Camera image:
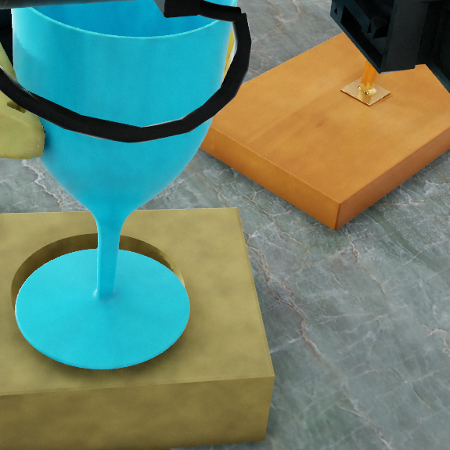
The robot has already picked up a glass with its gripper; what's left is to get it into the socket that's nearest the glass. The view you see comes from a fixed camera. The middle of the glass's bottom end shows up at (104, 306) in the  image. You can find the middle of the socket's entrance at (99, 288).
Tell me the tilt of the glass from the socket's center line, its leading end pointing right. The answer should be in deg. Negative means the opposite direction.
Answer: -1
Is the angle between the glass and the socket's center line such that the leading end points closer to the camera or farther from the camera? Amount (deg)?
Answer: 0°
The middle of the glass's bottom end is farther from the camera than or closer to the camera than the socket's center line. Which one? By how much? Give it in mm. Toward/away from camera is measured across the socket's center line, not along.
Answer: Closer, 21 mm
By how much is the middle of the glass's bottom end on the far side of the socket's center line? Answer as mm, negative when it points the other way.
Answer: -21
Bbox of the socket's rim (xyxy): [10, 233, 184, 349]
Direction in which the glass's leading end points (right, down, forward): [-0.18, 0.82, 0.54]
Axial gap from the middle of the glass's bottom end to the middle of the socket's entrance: 8 mm
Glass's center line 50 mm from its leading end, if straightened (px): (108, 220)
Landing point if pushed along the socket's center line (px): (103, 320)
